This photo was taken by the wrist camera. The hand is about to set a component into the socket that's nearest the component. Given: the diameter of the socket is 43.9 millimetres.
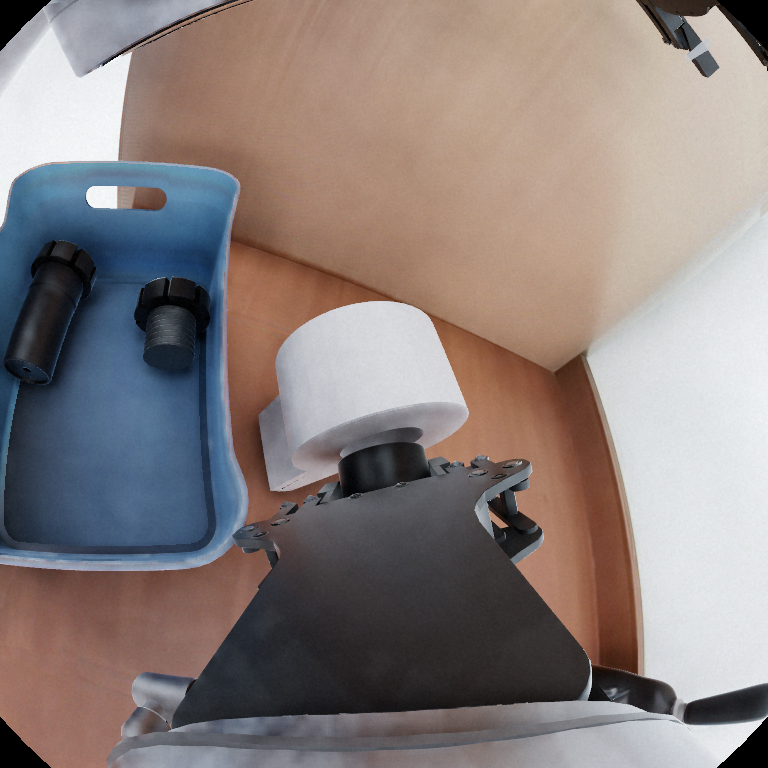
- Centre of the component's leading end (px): [380, 458]
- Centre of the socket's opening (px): [382, 444]
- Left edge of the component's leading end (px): [338, 467]
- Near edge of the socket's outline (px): [379, 432]
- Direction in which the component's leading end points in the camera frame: [-0.20, -0.85, 0.48]
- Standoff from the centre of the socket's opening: 7.8 mm
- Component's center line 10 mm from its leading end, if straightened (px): [386, 477]
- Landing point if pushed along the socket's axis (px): [376, 443]
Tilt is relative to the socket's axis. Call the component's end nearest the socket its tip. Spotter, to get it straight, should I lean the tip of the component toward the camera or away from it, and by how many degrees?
Toward the camera, 4°
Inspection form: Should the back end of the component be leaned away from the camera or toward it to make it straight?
The back end should be leaned 4° away from the camera.
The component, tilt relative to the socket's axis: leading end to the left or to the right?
Right
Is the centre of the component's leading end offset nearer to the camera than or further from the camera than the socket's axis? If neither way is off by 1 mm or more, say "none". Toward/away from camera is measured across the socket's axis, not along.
Nearer
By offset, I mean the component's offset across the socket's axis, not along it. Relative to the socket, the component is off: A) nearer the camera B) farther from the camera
A
